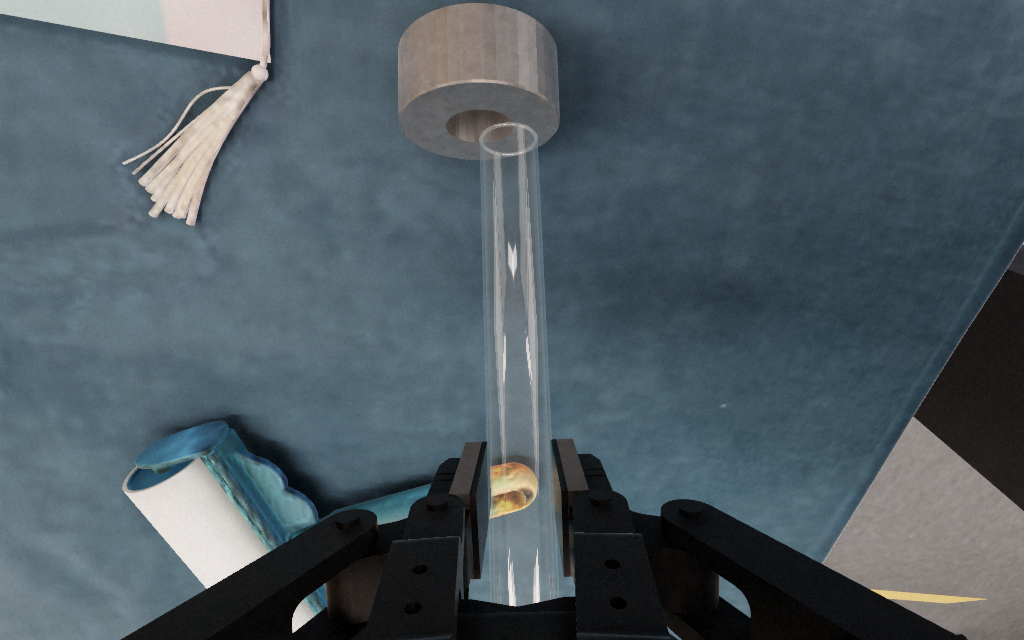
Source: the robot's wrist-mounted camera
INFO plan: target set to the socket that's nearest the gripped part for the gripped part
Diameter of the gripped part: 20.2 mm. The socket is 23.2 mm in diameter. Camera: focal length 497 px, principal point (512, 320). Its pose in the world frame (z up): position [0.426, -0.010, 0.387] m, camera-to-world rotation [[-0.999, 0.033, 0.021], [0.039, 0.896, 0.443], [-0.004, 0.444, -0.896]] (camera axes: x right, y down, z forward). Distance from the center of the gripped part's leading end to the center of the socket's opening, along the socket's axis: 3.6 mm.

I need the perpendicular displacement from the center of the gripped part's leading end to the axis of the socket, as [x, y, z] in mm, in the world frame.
[9.6, -0.9, 1.5]

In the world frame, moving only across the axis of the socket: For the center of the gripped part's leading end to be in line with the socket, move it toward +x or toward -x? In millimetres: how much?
10 mm +x

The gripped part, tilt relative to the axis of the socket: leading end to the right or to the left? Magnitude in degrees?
0 degrees

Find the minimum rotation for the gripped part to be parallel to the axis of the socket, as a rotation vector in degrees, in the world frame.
[-6, 0, 0]

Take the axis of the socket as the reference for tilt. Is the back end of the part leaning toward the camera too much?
Yes

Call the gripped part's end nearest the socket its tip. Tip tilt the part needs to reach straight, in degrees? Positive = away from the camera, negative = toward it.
-6°

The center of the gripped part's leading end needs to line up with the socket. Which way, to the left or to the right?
left

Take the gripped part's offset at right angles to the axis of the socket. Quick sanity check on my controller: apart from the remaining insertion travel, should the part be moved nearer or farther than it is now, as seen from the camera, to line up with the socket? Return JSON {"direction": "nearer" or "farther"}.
{"direction": "nearer"}

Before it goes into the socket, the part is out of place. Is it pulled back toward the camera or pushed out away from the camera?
Pushed out

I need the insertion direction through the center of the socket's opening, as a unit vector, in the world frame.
[0.00, -0.85, -0.53]

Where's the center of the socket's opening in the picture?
(480, 127)

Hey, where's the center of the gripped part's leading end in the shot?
(508, 138)

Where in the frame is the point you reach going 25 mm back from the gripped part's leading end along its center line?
(510, 206)

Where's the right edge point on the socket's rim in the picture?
(513, 126)

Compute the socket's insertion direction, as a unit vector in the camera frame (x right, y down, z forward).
[-0.03, -0.99, 0.10]

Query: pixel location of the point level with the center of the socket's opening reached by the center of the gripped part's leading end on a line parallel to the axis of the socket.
(508, 128)
